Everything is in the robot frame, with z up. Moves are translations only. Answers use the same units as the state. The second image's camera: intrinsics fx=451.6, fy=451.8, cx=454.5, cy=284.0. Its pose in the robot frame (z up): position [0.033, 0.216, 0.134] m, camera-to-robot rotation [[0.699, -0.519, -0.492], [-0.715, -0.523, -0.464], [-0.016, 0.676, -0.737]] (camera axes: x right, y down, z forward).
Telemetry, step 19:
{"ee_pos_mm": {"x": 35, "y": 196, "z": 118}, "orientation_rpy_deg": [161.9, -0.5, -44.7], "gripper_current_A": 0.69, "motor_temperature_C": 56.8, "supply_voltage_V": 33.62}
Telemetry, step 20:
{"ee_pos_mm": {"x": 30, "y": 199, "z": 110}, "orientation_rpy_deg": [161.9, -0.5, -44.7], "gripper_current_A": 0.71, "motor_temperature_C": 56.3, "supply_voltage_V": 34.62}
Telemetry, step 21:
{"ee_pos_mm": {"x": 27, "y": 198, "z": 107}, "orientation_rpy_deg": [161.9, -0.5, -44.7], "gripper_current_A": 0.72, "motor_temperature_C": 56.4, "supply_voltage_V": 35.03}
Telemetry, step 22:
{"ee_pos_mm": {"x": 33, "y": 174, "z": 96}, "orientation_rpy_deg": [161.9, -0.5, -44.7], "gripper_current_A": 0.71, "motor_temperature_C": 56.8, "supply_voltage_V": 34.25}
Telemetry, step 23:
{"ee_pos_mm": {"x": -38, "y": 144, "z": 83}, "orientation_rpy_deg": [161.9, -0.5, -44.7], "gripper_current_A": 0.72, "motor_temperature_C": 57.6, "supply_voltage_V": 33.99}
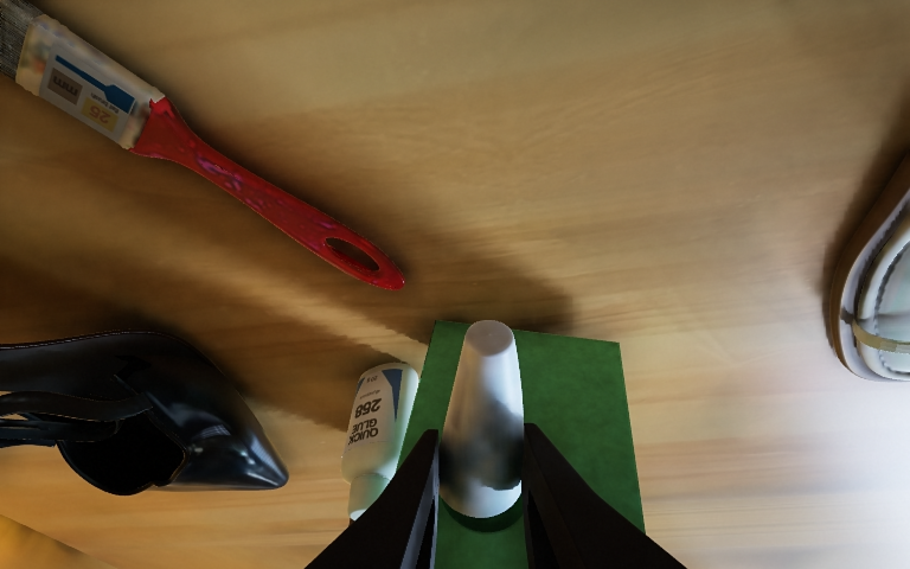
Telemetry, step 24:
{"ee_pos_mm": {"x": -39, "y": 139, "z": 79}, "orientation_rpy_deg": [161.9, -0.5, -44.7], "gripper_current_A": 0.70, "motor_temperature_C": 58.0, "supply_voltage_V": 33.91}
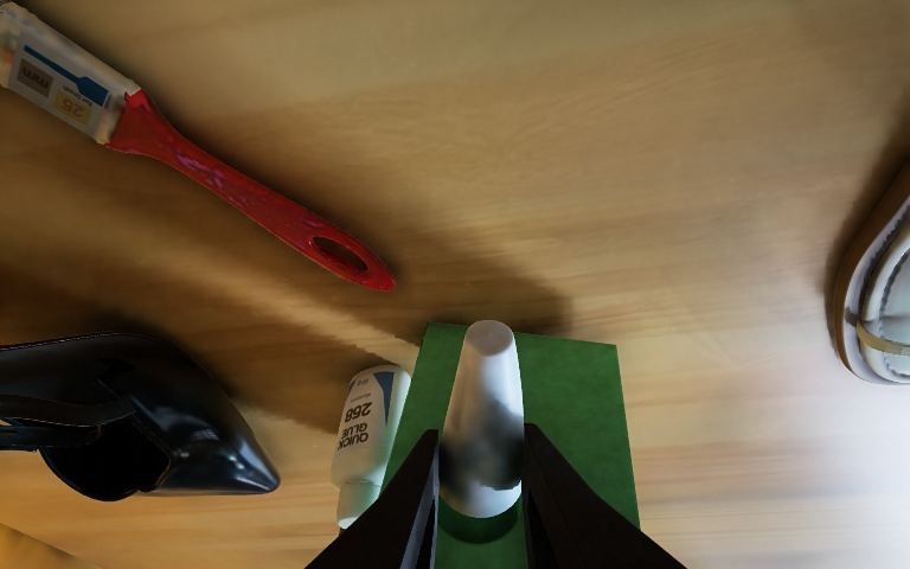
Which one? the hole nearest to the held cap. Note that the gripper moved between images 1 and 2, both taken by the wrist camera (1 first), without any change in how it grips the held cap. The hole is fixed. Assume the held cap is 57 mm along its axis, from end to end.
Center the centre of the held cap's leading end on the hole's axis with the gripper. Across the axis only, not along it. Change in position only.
{"x": 0, "y": 0, "z": -6}
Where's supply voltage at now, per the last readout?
33.91 V
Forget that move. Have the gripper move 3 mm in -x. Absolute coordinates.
{"x": -42, "y": 139, "z": 79}
